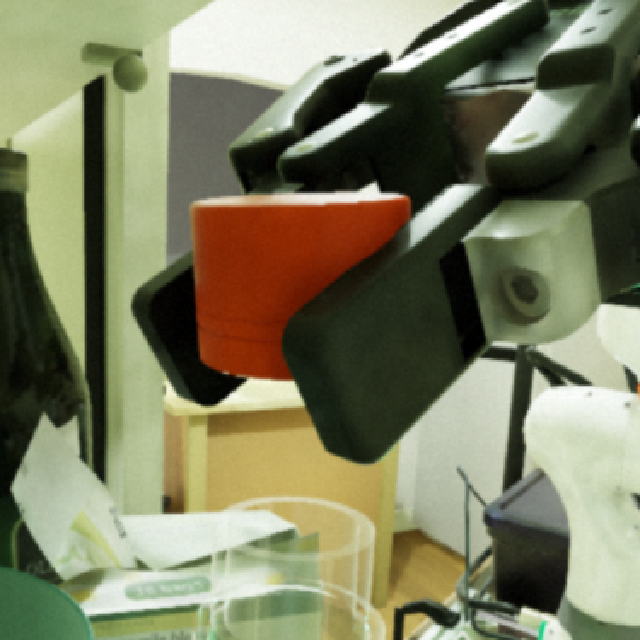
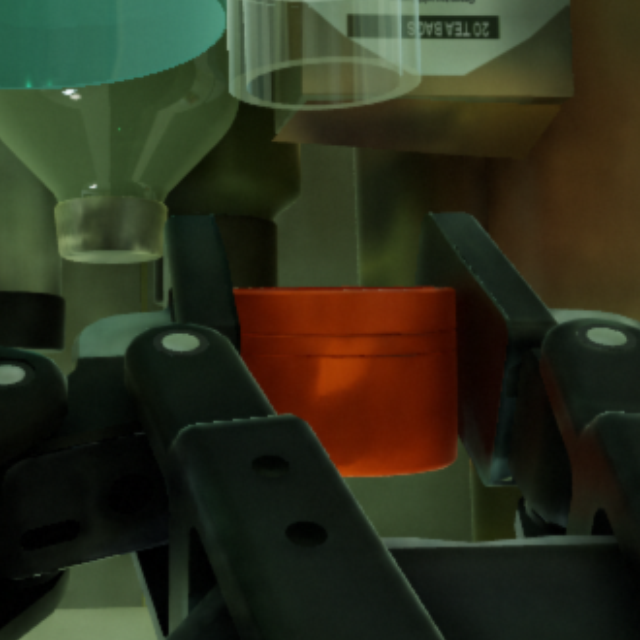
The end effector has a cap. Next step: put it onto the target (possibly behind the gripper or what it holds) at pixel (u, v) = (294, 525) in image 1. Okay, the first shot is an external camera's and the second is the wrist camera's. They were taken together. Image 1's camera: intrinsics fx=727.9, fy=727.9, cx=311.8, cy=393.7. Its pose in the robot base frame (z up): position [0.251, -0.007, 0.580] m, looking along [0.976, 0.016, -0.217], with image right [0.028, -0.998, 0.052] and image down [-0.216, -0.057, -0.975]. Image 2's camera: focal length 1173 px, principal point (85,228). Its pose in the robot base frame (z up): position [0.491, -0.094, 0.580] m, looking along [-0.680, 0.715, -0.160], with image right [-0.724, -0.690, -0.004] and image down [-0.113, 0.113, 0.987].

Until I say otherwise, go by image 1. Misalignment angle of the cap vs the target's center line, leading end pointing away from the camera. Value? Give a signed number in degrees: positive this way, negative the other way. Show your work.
If it were straight, the cap would be seen about 81° from end-on
It's seen about 75° from end-on
Its rear end leans 81 - 75 = 6° nearer to the camera, so its leading end points further from the camera
Answer: 6
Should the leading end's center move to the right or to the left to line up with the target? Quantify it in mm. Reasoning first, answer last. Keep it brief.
Leading end at (305,351), target at (294,525)
Gap along the axis ≈ 28.2 mm
Pushed straight on, it lands at (296,525)
Its miss has a component of 2.4 px to the right
Scale that way ≈ 6.26 px/mm
Offset = 2.4 / 6.26 = 0.4 mm
Answer: left, 0.4 mm
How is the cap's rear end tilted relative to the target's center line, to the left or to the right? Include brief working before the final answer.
Leading end at (305,351)
20 mm back along its center line: (300,216)
If it were straight, that would be at (312,215)
The difference has a component of 11.1 px to the left
At about 6.93 px/mm, that's 11.1 / 6.93 = 1.6 mm
Its rear end leans asin(1.6 / 20) = 5° that way, so its leading end points to the right
Answer: left
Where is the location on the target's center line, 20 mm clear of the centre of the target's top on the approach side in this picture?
(300,403)
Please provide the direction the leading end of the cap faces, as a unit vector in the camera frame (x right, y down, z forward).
[0.03, 0.95, 0.31]
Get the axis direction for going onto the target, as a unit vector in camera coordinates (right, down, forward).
[-0.05, 0.97, 0.22]
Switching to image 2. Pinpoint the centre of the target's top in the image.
(323,85)
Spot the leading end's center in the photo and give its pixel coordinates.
(331,288)
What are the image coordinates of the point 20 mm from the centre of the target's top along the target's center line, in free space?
(327,228)
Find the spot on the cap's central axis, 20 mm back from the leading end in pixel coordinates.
(334,438)
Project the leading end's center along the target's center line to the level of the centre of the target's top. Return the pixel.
(325,84)
